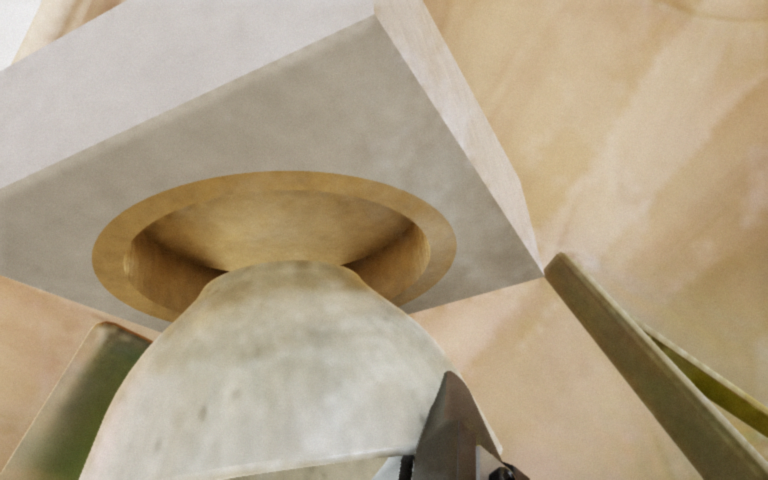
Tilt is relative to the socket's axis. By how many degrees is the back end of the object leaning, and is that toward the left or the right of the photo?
2°, toward the right.

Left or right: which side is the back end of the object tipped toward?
Right

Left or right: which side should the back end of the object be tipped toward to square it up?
Left

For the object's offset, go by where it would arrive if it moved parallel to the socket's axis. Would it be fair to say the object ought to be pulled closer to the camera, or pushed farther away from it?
pulled

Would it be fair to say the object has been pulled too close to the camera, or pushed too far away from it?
pushed

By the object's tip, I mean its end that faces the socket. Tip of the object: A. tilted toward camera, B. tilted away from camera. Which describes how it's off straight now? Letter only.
A

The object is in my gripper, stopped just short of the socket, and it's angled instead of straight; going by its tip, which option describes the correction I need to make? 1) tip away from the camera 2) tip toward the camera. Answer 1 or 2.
1
